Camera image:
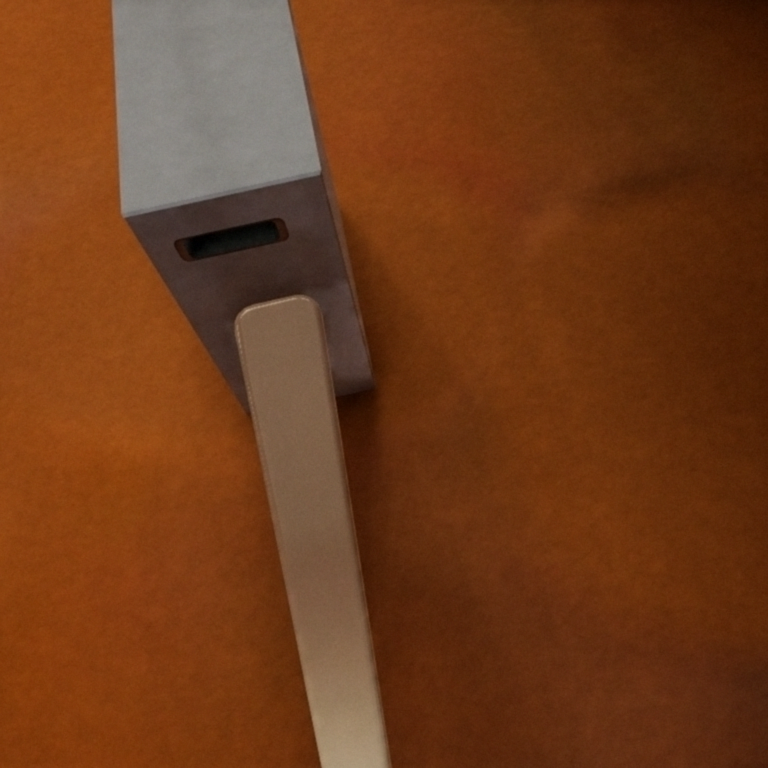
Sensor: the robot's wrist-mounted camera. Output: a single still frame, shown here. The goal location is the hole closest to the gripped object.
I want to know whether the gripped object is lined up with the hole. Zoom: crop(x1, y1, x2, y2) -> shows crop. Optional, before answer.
crop(120, 170, 570, 620)
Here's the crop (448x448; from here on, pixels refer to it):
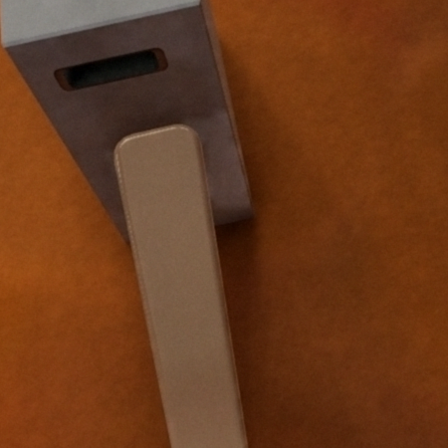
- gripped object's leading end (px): (154, 132)
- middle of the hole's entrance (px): (111, 69)
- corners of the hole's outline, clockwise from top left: (60, 70), (153, 49), (160, 69), (71, 89)
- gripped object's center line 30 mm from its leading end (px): (192, 344)
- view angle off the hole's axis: 51°
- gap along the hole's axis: 11.4 mm
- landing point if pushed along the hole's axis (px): (144, 67)
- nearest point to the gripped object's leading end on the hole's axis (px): (120, 136)

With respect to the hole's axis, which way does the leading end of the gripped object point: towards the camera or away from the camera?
towards

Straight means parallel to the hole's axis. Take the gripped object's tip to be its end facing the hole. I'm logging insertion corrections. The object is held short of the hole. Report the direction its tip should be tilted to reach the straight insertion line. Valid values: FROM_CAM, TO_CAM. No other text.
FROM_CAM

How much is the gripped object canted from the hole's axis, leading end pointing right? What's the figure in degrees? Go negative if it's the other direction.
-1

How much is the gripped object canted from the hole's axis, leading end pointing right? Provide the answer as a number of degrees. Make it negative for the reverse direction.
-1

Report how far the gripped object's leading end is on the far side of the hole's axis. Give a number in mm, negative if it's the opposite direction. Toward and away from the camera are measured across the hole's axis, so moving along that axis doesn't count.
0.2

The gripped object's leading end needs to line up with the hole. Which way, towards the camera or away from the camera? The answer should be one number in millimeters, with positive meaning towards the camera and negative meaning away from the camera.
0.2
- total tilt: 4°
